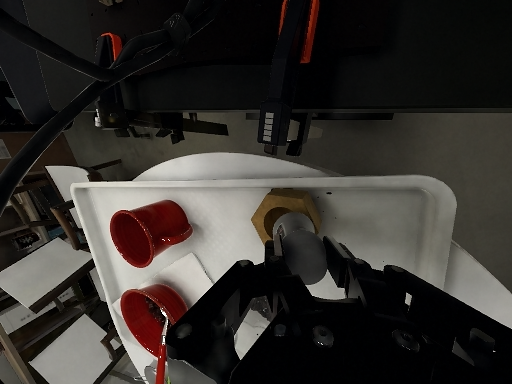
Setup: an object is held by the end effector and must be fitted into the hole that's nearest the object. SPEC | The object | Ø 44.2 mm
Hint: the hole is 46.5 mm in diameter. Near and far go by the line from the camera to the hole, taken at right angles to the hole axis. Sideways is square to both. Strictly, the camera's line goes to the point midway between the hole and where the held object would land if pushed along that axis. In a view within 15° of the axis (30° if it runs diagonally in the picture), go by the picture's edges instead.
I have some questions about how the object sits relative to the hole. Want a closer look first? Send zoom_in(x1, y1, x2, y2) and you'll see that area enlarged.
zoom_in(210, 150, 370, 310)
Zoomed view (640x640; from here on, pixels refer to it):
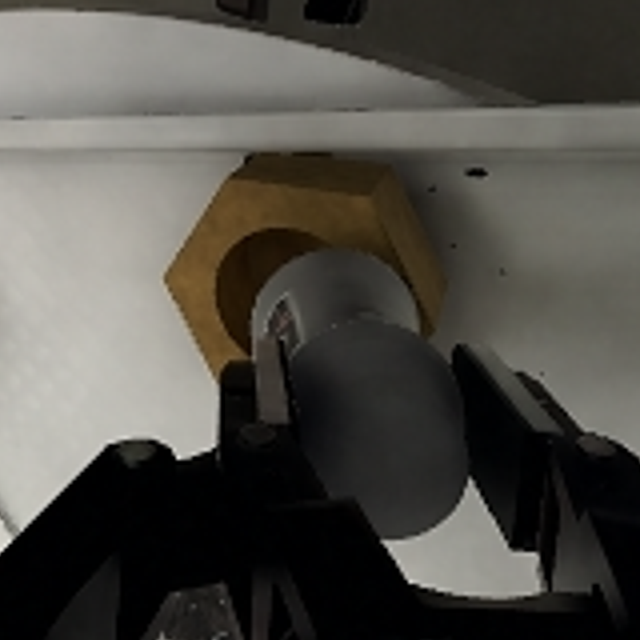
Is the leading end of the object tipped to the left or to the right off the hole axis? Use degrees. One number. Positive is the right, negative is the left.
-17
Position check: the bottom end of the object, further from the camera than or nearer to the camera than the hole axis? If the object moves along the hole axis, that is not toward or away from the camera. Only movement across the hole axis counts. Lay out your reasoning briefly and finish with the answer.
Leading end at (333, 327), hole at (288, 303)
Gap along the axis ≈ 12.3 mm
Pushed straight in, it lands at (343, 308)
Its miss has a component of 25.4 px nearer to the camera
Scale that way ≈ 3.05 px/mm
Offset = 25.4 / 3.05 = 8.3 mm
So: nearer
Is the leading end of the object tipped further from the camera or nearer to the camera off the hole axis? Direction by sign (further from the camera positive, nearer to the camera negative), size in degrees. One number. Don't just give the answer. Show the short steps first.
Leading end at (333, 327)
50 mm back along its center line: (370, 420)
If it were straight, that would be at (278, 431)
The difference has a component of 50.3 px nearer to the camera
At about 3.97 px/mm, that's 50.3 / 3.97 = 12.7 mm
Its rear end leans asin(12.7 / 50) = 15° that way, so its leading end points further from the camera
So: +15
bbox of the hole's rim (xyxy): [214, 228, 369, 376]
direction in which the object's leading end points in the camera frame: [0.04, -0.17, 0.98]
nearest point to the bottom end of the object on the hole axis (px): (275, 321)
